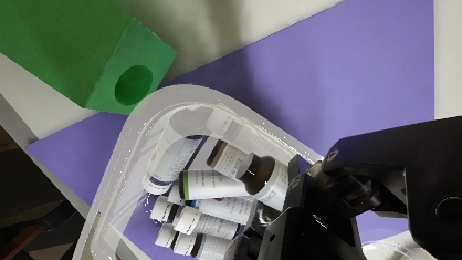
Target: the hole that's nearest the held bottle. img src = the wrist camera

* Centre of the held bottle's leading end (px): (244,165)
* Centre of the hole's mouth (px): (134,86)
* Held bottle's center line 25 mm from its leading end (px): (281,188)
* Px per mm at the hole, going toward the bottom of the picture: 1.8
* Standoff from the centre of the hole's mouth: 74 mm
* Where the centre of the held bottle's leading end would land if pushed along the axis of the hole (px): (118,76)

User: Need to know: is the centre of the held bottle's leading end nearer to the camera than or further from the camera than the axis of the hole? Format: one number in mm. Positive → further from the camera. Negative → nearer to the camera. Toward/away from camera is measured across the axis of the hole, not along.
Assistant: -14

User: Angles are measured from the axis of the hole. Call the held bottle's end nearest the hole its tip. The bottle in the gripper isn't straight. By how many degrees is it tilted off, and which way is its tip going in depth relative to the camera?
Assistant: 19.9°, tip toward the camera

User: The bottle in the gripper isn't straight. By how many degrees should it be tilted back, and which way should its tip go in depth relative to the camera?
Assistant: 19.9°, tip away from the camera
